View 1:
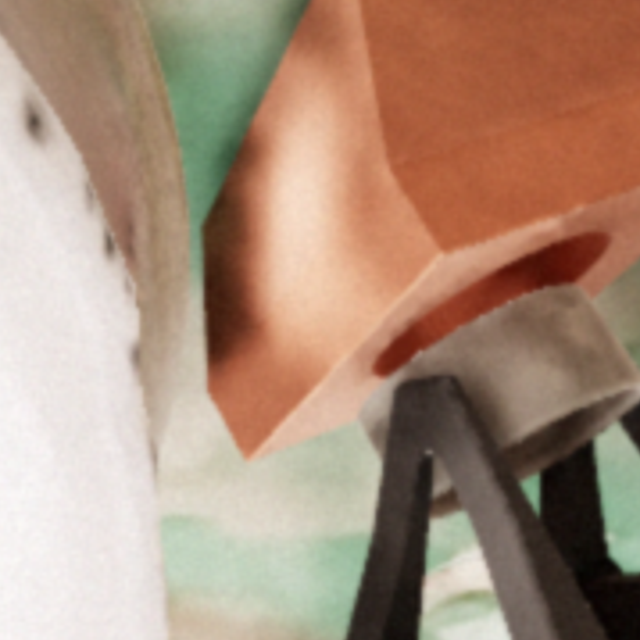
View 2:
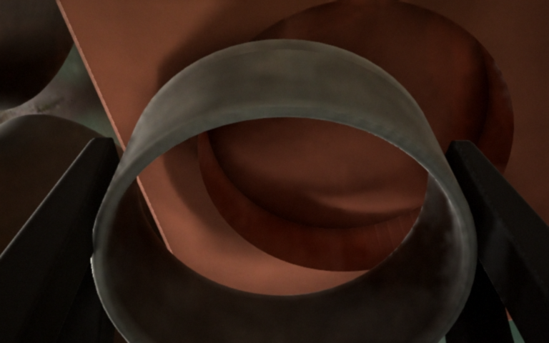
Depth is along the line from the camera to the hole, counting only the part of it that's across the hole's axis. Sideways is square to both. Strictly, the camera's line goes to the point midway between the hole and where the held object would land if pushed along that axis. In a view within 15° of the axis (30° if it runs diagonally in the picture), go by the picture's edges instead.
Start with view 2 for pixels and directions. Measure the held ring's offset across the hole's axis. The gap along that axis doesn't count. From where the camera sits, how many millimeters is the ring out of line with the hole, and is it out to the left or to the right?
14.5 mm, to the left
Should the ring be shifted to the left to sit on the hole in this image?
No
